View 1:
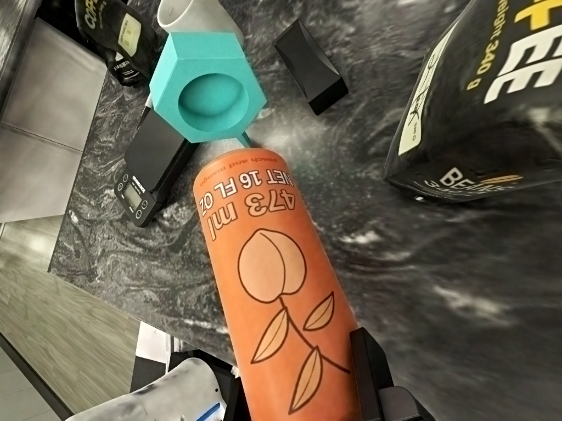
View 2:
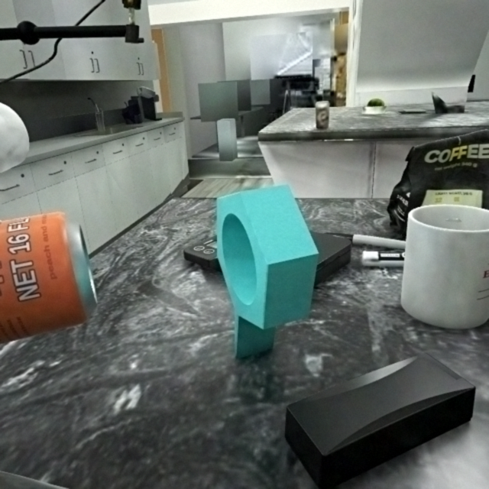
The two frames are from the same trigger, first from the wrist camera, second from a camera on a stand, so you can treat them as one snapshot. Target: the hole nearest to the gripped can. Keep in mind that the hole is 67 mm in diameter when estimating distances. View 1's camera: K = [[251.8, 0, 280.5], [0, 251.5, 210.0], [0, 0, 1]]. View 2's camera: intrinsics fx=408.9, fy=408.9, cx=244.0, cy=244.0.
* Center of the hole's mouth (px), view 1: (215, 106)
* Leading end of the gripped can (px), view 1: (238, 171)
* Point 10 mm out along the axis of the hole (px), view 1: (217, 113)
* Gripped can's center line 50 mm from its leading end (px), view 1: (260, 234)
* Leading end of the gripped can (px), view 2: (88, 264)
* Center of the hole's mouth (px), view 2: (237, 259)
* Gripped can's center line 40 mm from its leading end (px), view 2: (13, 279)
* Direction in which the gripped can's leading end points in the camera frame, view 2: [0.93, -0.20, 0.32]
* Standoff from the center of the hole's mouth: 0.0988 m
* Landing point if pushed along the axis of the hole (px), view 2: (243, 234)
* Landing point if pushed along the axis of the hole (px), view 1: (207, 81)

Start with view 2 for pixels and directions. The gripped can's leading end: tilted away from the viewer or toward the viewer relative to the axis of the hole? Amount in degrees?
Toward, 1.1°

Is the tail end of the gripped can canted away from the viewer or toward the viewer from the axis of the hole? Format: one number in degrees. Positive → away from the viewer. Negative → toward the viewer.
1.1

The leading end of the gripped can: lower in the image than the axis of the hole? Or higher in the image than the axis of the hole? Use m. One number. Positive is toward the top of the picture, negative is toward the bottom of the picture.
0.0160

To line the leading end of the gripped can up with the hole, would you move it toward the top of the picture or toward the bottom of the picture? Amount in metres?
Down, 0.0160 m

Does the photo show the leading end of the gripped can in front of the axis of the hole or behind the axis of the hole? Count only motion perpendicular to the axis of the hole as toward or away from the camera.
In front
